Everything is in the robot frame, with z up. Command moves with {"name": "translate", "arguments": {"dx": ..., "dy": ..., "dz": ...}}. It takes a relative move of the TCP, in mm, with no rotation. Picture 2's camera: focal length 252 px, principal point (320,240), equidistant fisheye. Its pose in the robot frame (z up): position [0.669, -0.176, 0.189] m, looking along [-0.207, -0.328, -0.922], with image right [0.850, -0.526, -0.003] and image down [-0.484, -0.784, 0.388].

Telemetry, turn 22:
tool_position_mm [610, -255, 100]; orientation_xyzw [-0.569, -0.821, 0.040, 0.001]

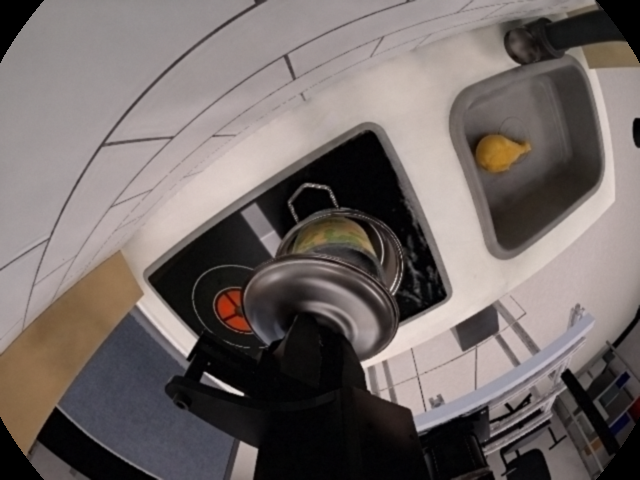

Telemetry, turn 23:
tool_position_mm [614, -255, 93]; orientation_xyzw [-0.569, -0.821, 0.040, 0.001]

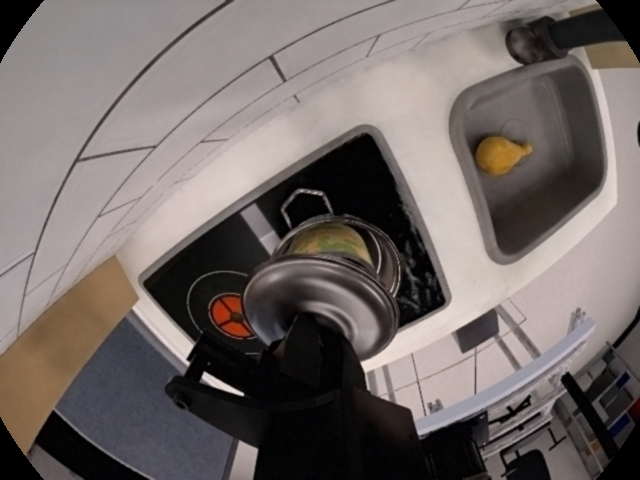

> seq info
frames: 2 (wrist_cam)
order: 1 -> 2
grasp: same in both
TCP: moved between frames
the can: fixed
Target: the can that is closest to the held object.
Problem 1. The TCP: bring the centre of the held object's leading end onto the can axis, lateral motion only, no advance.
{"name": "translate", "arguments": {"dx": 7, "dy": -4, "dz": 0}}
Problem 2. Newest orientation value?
[-0.569, -0.821, 0.040, 0.001]
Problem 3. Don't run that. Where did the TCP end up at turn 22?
[610, -255, 100]
